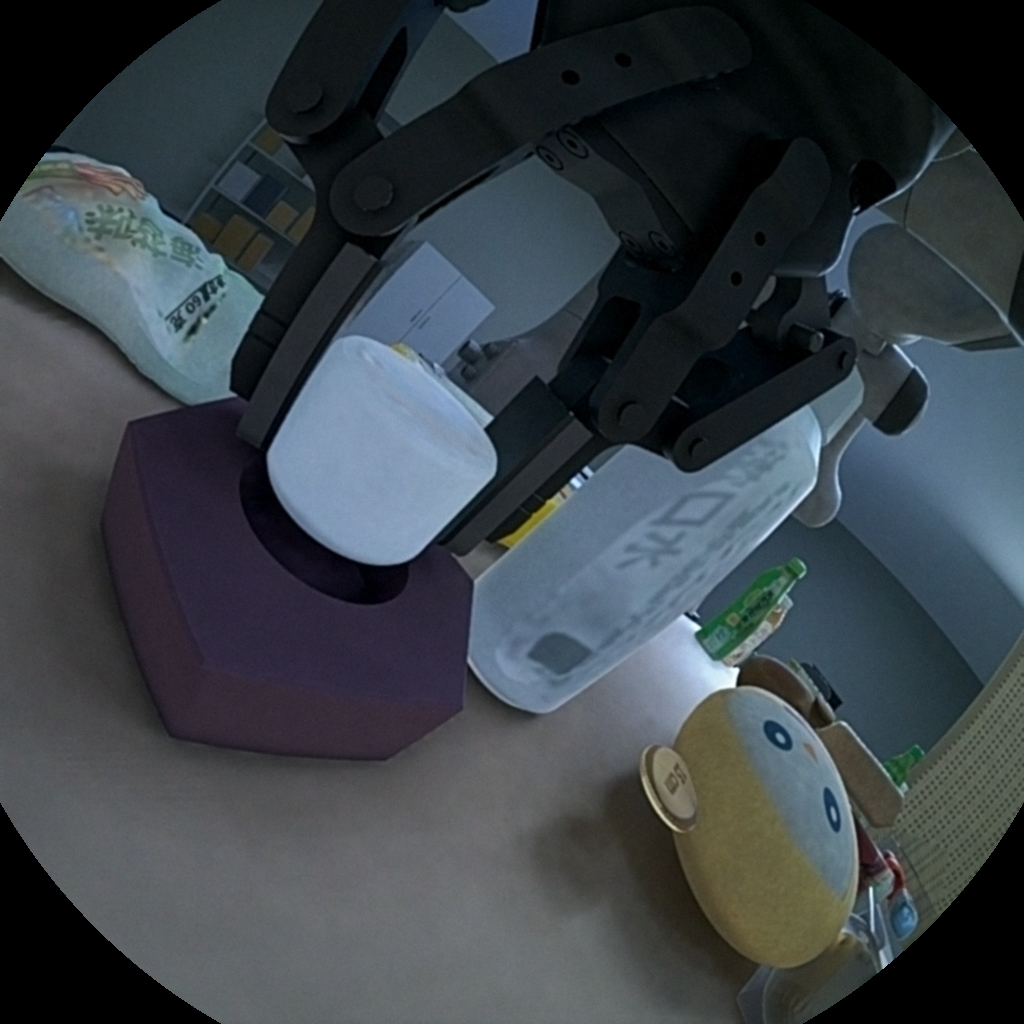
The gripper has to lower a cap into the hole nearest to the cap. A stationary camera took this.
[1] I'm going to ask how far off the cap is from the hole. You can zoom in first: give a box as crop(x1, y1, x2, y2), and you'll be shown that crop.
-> crop(170, 370, 470, 670)
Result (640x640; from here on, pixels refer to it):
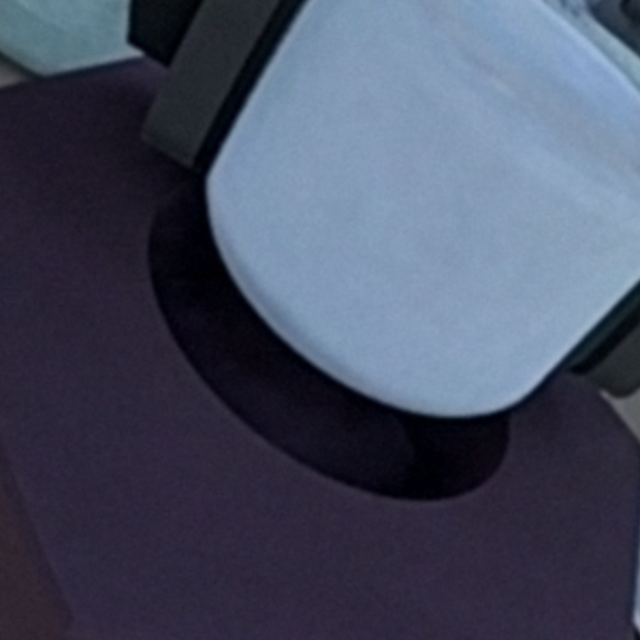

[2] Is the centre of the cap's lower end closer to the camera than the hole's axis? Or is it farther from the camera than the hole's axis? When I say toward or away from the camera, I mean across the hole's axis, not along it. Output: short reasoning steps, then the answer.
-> Leading end at (379, 260), hole at (341, 320)
Gap along the axis ≈ 3.6 mm
Pushed straight in, it lands at (359, 286)
Its miss has a component of 37.2 px farther from the camera
Scale that way ≈ 5.43 px/mm
Offset = 37.2 / 5.43 = 6.9 mm
Final answer: farther

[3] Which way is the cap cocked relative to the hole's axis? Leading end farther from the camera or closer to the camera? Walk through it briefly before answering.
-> If it were straight, the cap would be seen about 63° from end-on
It's seen about 58° from end-on
Its tail end leans 63 - 58 = 5° closer to the camera, so its leading end points farther from the camera
Final answer: farther
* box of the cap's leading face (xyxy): [201, 125, 535, 423]
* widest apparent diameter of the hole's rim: 429 px
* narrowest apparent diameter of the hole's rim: 233 px
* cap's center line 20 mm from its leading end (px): (505, 100)
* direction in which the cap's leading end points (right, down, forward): [-0.69, 0.65, 0.31]
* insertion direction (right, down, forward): [-0.70, 0.68, 0.23]
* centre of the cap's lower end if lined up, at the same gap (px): (362, 292)
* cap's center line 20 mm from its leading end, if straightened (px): (512, 99)
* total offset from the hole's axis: 6.9 mm
